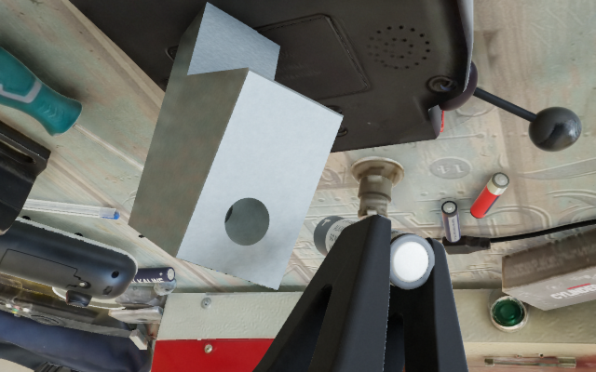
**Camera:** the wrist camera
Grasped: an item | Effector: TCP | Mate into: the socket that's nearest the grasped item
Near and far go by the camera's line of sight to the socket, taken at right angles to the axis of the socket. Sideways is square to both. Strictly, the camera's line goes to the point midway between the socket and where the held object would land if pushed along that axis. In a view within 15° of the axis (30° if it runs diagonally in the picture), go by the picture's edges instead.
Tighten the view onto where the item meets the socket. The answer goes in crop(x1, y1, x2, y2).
crop(220, 90, 450, 320)
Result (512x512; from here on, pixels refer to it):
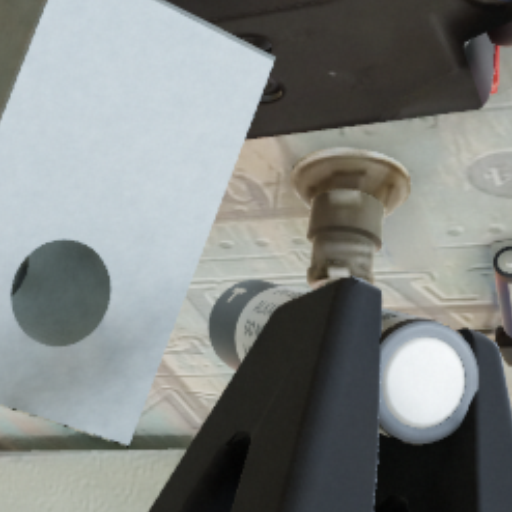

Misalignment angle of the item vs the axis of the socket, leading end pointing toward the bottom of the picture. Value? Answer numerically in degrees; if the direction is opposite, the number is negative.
0

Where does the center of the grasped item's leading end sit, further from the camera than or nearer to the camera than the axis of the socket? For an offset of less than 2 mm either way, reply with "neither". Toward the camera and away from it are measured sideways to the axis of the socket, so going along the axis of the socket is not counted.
further

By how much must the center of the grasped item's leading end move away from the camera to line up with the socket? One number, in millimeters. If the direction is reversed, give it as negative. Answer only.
-14.9

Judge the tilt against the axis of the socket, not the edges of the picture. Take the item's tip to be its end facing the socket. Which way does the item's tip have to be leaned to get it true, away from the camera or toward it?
Toward

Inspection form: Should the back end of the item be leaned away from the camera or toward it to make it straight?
The back end should be leaned 13° away from the camera.

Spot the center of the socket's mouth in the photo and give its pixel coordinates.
[61, 293]

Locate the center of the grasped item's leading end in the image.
[247, 324]

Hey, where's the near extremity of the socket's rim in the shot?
[14, 275]

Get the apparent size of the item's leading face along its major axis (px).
90

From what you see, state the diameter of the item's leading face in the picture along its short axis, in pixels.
84

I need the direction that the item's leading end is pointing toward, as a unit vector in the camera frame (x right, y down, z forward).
[-0.28, -0.03, 0.96]

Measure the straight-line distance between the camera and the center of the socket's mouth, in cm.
16.6 cm

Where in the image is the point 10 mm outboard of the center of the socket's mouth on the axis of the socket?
[97, 307]

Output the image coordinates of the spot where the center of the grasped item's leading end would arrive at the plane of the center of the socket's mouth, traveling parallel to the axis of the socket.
[178, 300]

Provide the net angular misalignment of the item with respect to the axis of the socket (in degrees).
13
